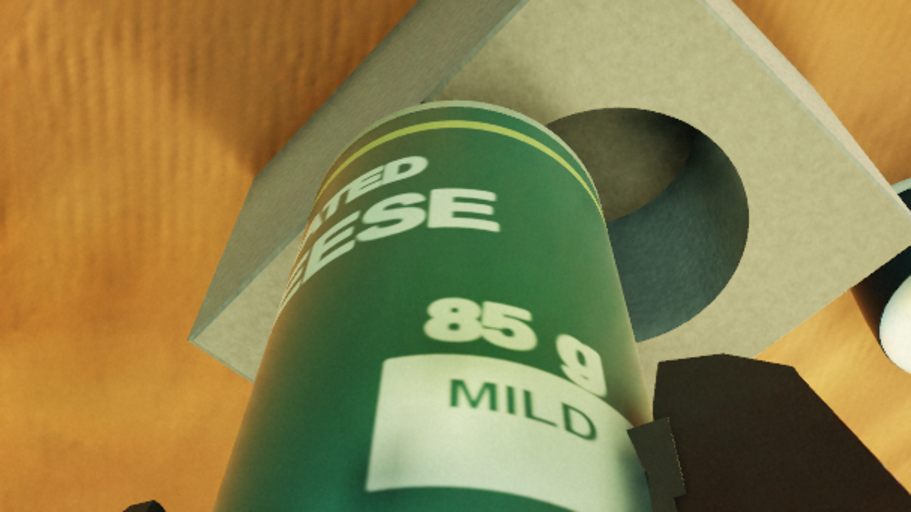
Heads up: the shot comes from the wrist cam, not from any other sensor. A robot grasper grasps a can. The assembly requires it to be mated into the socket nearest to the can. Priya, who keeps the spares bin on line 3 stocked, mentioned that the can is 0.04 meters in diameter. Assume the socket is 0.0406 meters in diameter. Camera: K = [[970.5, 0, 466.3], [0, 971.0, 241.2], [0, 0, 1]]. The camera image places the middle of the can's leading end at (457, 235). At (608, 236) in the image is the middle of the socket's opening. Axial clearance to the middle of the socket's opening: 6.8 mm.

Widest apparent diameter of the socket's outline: 281 px
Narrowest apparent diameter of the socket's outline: 236 px
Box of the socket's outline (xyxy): [469, 107, 748, 347]
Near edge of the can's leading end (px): (436, 99)
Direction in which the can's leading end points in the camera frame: [0.01, -0.48, 0.88]
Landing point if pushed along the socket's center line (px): (458, 211)
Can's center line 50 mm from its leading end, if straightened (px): (450, 510)
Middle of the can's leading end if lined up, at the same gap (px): (614, 261)
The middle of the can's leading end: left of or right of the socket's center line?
Left
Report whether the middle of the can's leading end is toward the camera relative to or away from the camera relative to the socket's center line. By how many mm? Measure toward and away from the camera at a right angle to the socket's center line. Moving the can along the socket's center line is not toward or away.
Toward, 6.8 mm
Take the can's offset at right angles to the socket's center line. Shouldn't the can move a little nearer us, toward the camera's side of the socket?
No
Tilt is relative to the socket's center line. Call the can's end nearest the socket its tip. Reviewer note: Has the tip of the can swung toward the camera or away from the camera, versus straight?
The tip has swung 3° away from the camera.
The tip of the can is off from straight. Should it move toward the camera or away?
toward
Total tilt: 3 degrees
